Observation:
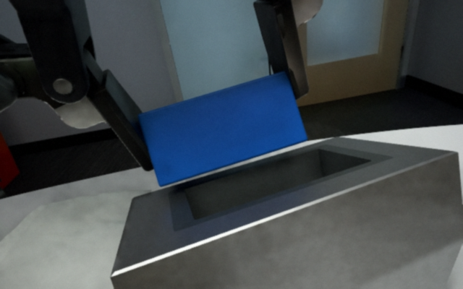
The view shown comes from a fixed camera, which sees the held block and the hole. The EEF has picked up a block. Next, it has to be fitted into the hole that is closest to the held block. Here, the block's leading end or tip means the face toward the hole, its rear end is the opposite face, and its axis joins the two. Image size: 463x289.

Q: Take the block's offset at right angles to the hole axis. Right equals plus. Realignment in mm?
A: 13 mm

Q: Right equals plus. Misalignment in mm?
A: -13 mm

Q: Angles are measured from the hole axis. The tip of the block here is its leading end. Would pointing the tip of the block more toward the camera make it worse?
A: Yes

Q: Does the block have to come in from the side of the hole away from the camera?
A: Yes

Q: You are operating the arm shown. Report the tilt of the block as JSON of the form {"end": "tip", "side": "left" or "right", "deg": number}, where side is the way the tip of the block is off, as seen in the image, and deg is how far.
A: {"end": "tip", "side": "right", "deg": 5}
